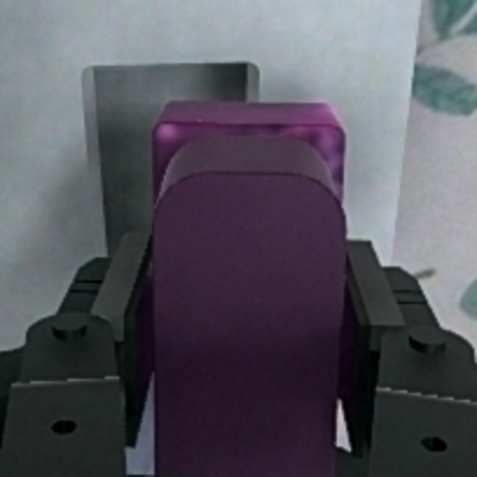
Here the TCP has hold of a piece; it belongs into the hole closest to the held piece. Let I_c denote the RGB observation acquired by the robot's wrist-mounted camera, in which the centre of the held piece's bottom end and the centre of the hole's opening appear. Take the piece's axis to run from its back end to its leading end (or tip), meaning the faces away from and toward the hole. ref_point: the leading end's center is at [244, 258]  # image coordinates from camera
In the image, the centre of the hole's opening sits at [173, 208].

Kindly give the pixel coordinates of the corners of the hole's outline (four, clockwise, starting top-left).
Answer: [79, 66], [259, 61], [253, 327], [101, 332]
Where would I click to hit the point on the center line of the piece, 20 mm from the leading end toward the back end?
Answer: [245, 302]
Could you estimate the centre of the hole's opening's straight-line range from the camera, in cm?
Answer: 17.6 cm
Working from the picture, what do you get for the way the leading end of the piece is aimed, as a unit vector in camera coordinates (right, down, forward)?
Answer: [0.07, -0.24, 0.97]
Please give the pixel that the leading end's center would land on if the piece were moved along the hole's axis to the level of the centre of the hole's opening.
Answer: [238, 218]
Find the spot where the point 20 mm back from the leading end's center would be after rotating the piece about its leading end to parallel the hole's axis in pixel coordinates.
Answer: [254, 324]
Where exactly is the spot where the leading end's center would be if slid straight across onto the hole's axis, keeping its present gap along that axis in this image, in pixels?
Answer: [174, 247]
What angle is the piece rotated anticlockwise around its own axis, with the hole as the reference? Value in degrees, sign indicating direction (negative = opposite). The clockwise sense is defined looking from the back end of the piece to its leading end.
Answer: -0.9
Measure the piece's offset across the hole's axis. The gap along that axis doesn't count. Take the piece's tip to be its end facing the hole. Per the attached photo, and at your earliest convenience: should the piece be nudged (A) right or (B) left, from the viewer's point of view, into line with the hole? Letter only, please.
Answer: B
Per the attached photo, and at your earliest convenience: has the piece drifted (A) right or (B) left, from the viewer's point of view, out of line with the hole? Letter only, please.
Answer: A
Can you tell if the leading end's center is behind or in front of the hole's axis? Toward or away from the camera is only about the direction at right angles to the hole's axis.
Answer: behind
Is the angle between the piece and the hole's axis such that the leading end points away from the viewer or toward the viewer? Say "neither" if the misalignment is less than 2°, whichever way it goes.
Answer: away
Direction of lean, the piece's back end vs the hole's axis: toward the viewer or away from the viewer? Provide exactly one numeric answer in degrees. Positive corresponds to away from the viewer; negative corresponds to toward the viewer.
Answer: -13.4
